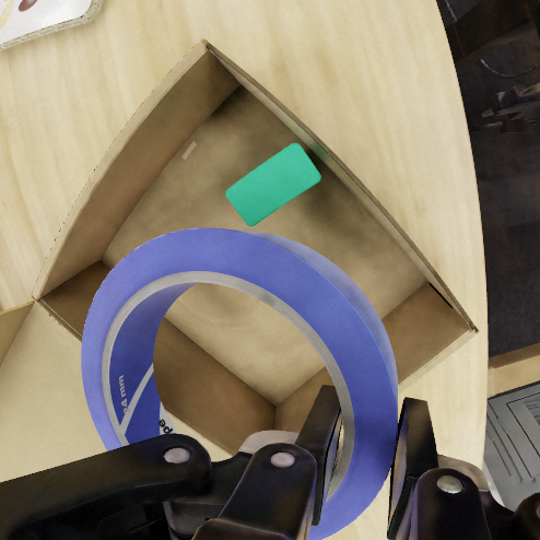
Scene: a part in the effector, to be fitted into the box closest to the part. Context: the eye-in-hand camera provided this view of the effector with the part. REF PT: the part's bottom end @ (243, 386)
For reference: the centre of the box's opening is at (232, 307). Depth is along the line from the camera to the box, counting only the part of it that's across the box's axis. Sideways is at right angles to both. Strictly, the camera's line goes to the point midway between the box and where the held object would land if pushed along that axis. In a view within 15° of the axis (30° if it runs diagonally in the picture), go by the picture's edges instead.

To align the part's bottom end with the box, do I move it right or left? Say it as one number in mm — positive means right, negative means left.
-13.8
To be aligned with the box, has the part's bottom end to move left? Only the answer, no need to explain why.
Yes
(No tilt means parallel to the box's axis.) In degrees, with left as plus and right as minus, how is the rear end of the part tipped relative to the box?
+17°
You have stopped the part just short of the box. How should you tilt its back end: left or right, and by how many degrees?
Right, 17°
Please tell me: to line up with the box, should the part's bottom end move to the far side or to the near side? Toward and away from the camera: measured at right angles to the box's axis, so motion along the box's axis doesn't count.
Near side
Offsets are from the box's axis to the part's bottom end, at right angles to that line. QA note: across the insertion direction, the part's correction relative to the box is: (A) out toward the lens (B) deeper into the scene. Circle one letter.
A
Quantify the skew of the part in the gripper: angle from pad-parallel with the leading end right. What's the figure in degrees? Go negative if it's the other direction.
0
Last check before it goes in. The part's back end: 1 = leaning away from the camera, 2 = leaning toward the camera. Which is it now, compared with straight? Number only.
2
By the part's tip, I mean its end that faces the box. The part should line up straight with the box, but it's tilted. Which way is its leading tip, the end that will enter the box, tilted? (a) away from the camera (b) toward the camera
a
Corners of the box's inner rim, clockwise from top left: (209, 45), (473, 325), (267, 477), (36, 301)
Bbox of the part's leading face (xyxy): [126, 231, 397, 504]
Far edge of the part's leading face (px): (204, 483)
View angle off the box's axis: 26 deg
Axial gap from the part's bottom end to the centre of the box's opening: 40.8 mm
